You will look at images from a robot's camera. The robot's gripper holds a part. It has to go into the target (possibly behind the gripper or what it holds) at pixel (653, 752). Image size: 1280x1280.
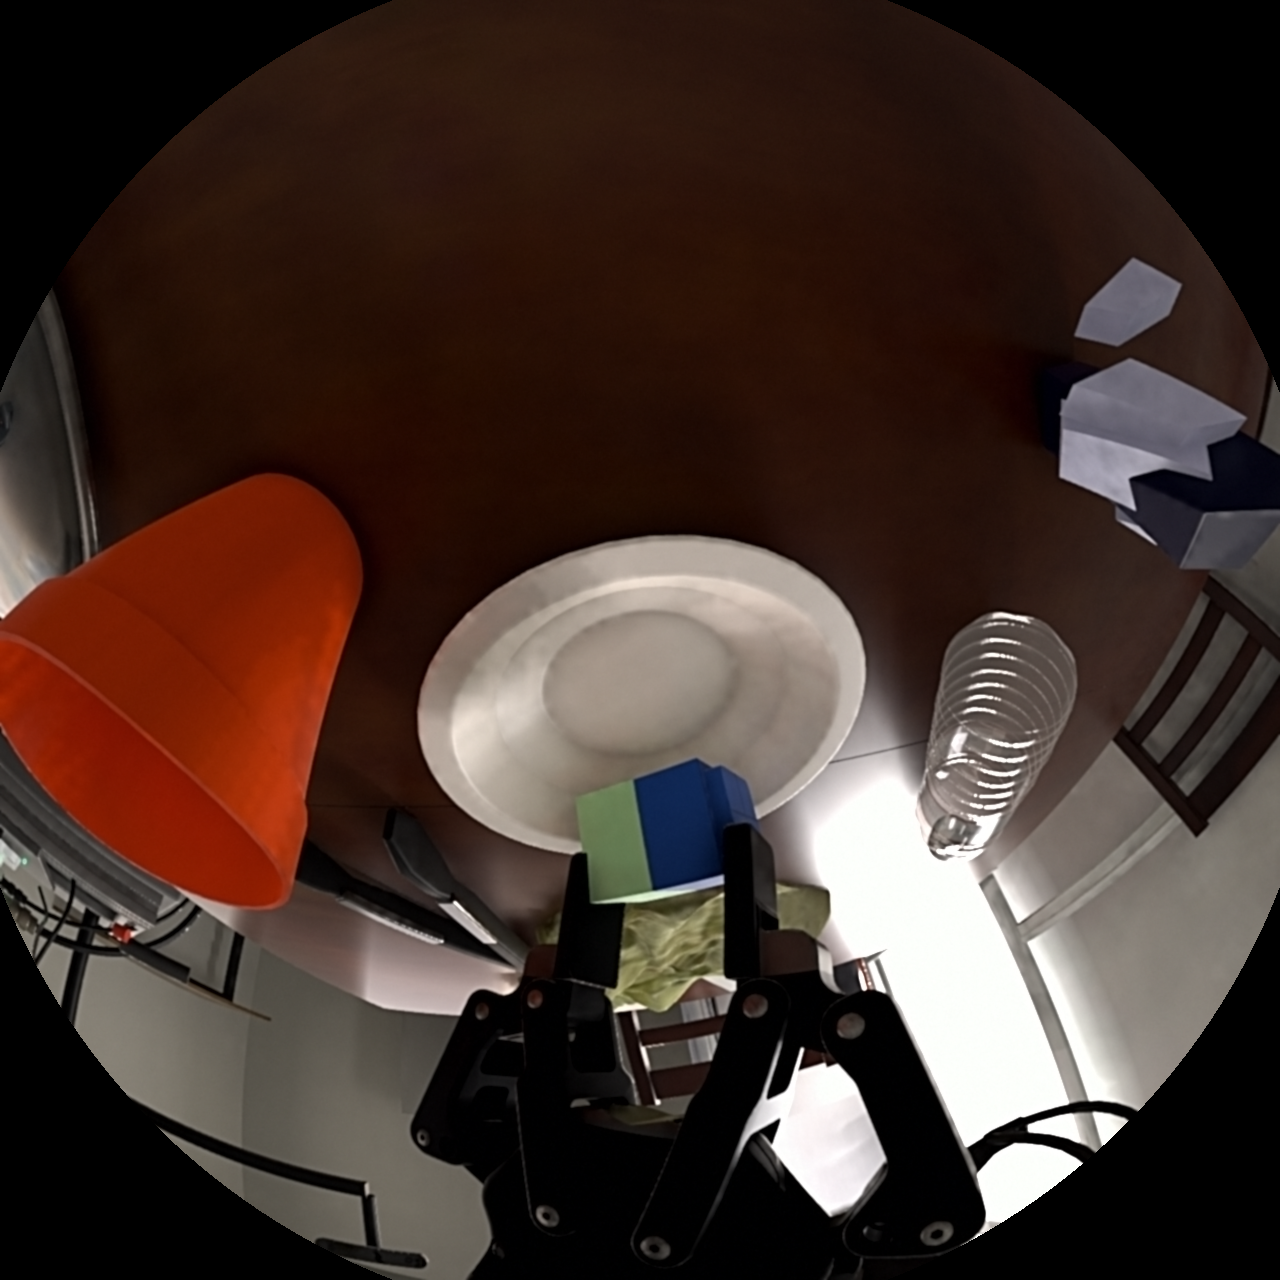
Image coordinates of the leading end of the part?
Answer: (658, 789)

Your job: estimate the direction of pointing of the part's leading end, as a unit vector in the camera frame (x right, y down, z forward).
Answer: [-0.16, -0.81, 0.57]

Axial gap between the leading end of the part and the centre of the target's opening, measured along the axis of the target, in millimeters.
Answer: 9 mm

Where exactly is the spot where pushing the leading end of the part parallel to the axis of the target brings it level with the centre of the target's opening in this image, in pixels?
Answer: (653, 766)

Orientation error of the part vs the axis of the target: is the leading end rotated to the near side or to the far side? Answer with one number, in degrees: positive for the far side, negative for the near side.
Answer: -17

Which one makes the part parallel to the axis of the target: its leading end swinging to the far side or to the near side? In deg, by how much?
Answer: far side, 17°

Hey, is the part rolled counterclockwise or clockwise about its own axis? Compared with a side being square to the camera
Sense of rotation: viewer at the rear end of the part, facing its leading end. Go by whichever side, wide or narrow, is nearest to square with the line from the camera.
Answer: counterclockwise

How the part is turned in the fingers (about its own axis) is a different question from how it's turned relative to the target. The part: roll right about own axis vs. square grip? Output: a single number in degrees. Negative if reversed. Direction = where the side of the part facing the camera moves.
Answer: 2

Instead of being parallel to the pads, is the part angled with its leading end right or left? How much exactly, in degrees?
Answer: left, 5°

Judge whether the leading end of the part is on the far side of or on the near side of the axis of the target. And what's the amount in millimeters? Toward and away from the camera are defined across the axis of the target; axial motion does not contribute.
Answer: far side, 7 mm

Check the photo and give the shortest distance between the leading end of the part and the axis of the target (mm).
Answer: 7 mm
